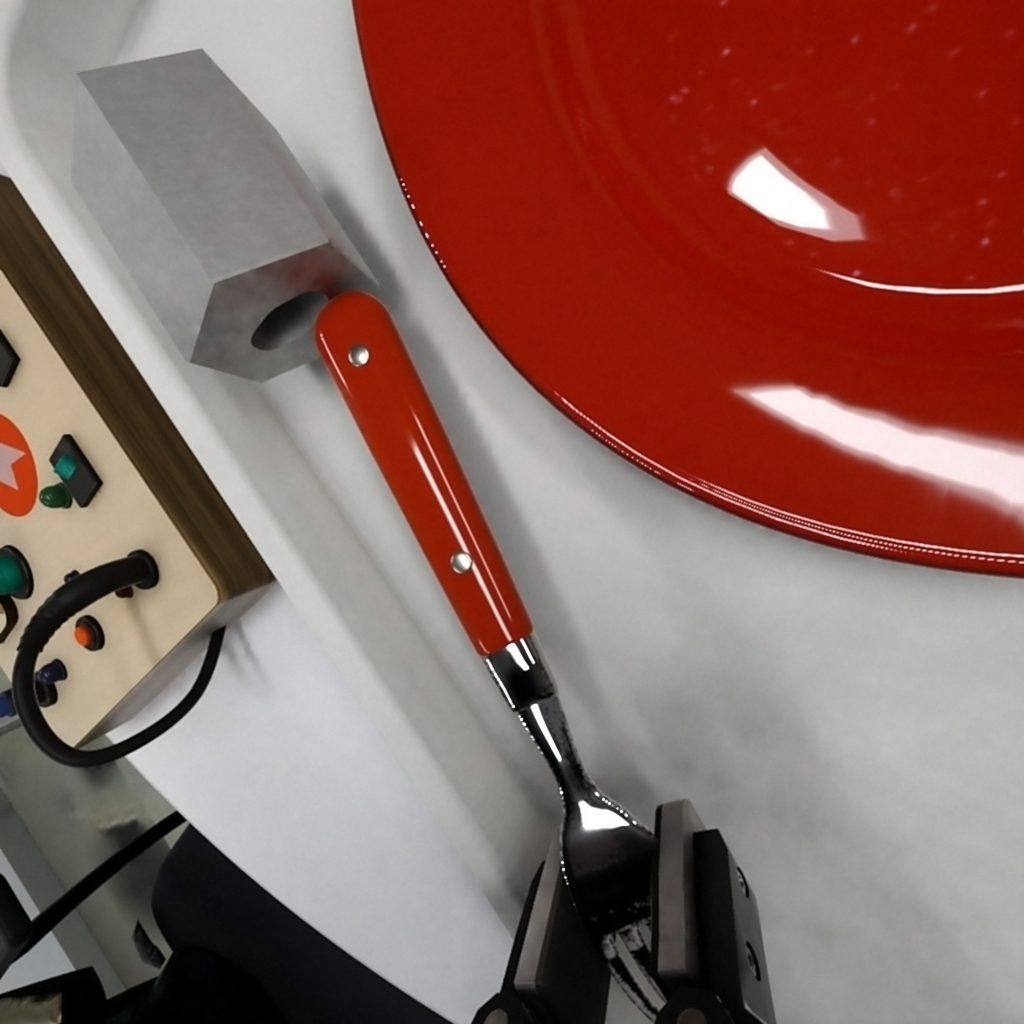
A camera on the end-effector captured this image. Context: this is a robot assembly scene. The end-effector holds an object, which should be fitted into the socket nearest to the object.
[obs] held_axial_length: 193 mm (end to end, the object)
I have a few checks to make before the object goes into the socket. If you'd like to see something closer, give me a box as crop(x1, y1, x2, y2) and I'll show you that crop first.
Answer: crop(240, 190, 610, 560)
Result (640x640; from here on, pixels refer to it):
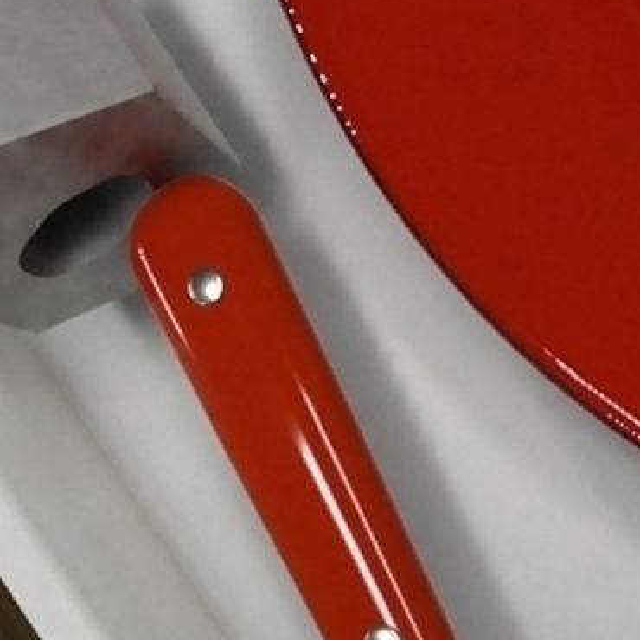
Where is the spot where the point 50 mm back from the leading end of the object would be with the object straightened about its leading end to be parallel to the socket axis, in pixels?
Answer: (375, 498)
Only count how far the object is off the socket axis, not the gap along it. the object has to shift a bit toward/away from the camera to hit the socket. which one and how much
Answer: toward, 1 mm
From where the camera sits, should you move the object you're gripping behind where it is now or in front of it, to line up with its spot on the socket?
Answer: In front
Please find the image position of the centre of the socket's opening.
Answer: (87, 228)
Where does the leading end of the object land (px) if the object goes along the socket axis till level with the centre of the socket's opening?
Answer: (168, 185)
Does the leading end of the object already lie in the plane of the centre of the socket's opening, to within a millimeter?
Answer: yes
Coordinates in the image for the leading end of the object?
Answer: (170, 187)
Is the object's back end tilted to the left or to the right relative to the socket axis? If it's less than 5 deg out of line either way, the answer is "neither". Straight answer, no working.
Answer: left
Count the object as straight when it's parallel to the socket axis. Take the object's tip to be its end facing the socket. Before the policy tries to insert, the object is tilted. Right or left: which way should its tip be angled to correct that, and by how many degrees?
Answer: Left, 7 degrees
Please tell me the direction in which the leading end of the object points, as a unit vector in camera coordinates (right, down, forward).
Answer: [-0.44, -0.90, 0.05]
